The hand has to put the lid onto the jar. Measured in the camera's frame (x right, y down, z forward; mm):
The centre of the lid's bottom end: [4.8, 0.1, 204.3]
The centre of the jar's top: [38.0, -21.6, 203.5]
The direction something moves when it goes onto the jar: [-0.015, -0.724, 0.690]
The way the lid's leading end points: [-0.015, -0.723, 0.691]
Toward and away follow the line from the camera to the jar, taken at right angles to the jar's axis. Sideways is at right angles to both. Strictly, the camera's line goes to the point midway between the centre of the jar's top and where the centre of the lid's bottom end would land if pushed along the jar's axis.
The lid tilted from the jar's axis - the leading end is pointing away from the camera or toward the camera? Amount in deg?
0°
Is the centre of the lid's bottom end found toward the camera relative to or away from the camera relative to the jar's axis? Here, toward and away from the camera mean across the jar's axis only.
Away
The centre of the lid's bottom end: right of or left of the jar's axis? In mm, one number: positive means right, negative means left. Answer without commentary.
-35.5
